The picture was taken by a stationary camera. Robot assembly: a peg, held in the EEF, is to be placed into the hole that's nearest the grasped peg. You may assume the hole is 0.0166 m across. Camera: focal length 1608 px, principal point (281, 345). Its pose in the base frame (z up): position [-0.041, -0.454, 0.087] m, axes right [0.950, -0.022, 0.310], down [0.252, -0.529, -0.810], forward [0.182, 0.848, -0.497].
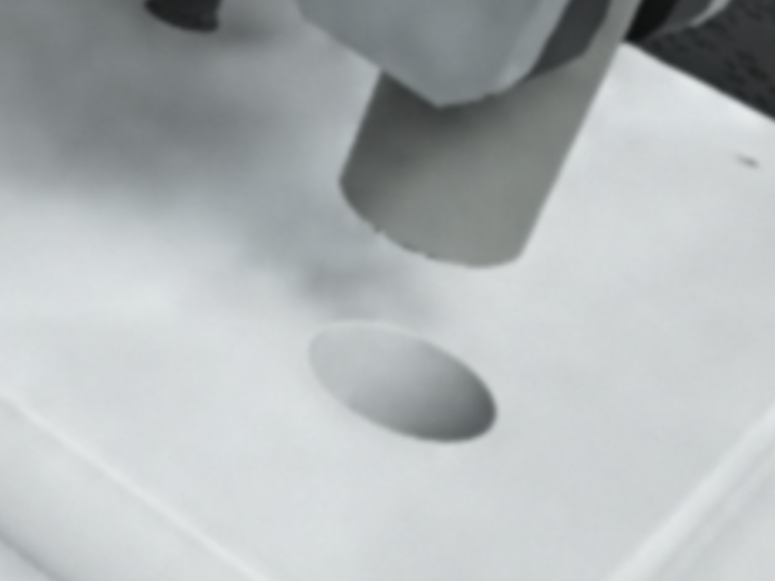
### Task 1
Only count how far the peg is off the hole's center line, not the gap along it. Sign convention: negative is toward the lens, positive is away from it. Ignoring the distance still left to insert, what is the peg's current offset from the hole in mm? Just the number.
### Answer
2
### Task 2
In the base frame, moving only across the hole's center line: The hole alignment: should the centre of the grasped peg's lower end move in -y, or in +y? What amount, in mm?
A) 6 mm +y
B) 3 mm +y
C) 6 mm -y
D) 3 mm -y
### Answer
D
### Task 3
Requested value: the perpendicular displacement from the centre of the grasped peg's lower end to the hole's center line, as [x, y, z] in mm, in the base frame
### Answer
[2.5, -2.6, 0.0]
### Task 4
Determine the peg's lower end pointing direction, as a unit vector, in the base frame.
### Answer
[-0.01, 0.00, -1.00]
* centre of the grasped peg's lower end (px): (430, 216)
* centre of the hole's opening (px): (402, 378)
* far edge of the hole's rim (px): (420, 335)
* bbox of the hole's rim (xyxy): [310, 321, 494, 440]
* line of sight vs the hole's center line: 61°
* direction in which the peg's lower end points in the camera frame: [-0.32, 0.81, 0.50]
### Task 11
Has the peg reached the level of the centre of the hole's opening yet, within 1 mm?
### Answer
no
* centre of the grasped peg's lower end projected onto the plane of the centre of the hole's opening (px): (372, 354)
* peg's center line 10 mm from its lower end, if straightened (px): (475, 108)
